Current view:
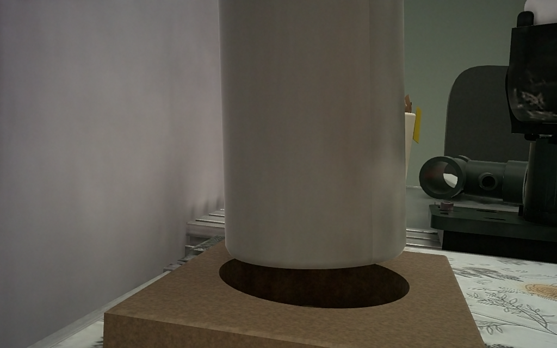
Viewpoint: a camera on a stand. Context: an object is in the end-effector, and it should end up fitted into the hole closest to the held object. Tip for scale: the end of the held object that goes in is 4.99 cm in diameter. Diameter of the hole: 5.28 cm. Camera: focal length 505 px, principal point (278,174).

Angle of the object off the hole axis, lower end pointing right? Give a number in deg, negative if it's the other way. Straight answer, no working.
5
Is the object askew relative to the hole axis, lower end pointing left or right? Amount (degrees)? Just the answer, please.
right, 5°
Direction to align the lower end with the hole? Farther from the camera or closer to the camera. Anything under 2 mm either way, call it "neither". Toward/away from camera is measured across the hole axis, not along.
neither
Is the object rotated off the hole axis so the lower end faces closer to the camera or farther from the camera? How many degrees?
closer, 1°
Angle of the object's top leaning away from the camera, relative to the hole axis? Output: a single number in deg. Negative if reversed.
1
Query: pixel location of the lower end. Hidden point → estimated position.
(314,248)
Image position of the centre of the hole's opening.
(313,274)
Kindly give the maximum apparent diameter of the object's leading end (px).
178 px
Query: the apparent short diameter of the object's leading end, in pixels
37 px
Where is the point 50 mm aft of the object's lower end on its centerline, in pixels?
(310,68)
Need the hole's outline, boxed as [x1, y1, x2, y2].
[218, 251, 409, 308]
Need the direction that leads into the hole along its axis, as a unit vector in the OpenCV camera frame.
[-0.06, 0.99, 0.09]
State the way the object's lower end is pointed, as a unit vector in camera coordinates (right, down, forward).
[0.03, 1.00, 0.06]
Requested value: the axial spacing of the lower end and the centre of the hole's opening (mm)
7.5 mm
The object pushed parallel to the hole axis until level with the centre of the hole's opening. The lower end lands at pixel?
(313,274)
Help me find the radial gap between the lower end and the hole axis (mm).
0.6 mm
